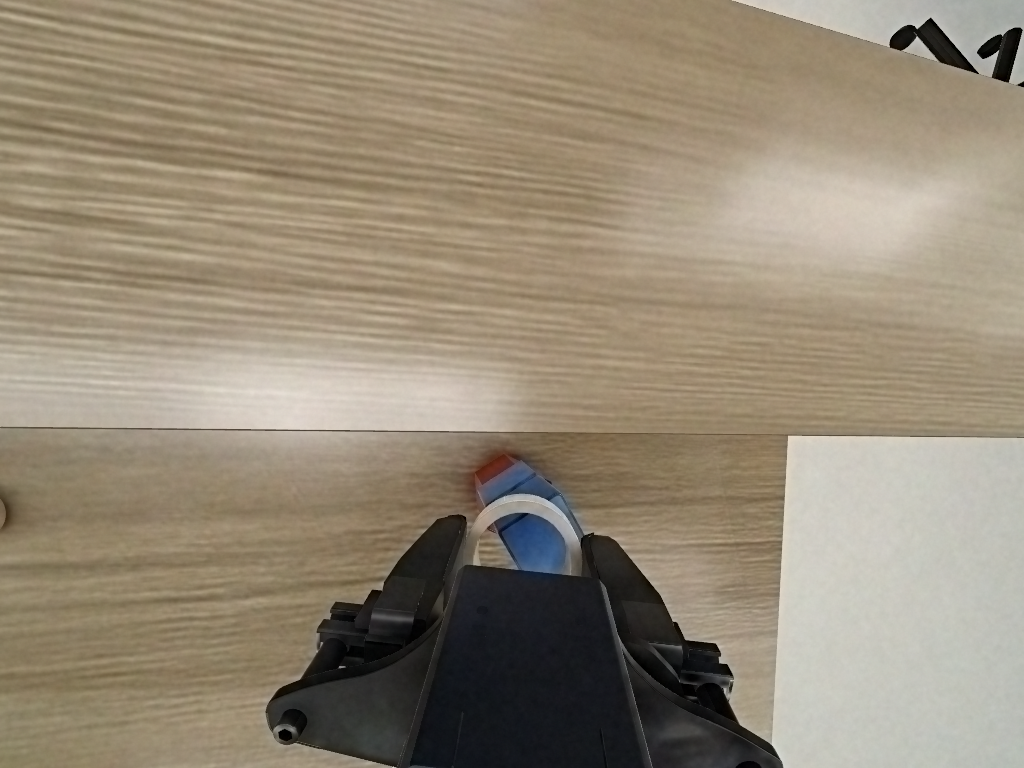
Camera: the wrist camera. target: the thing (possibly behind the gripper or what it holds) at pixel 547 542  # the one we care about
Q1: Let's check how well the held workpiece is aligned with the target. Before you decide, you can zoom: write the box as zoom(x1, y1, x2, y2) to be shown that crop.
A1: zoom(350, 420, 640, 710)
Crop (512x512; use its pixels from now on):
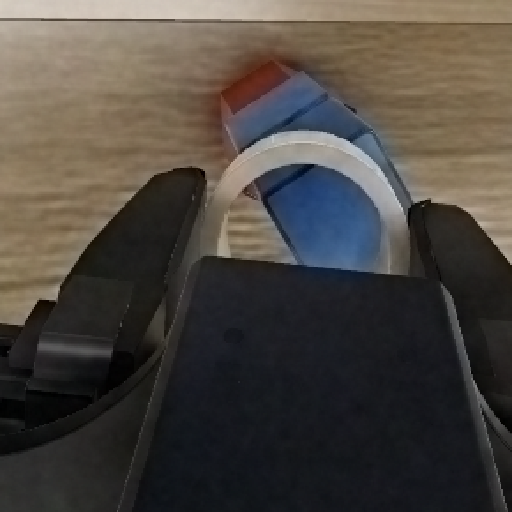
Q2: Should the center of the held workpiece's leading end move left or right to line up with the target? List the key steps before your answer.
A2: Leading end at (303, 229), target at (347, 216)
Gap along the axis ≈ 6.3 mm
Pushed straight on, it lands at (296, 217)
Its miss has a component of 51.3 px left
Scale that way ≈ 4.41 px/mm
Offset = 51.3 / 4.41 = 11.6 mm
Final answer: Right
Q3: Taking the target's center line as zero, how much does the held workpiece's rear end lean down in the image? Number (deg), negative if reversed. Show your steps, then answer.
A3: Leading end at (303, 229)
10 mm back along its center line: (303, 243)
If it were straight, that would be at (316, 250)
The difference has a component of 6.6 px up in the image
At about 5.09 px/mm, that's 6.6 / 5.09 = 1.3 mm
Its rear end leans asin(1.3 / 10) = 7° that way, so its leading end points down in the image
Final answer: -7
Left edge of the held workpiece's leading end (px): (206, 231)
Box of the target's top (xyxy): [257, 123, 433, 310]
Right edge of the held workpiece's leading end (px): (401, 227)
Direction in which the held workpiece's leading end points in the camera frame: [0.03, 0.12, 0.99]
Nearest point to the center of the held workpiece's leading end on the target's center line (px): (356, 227)
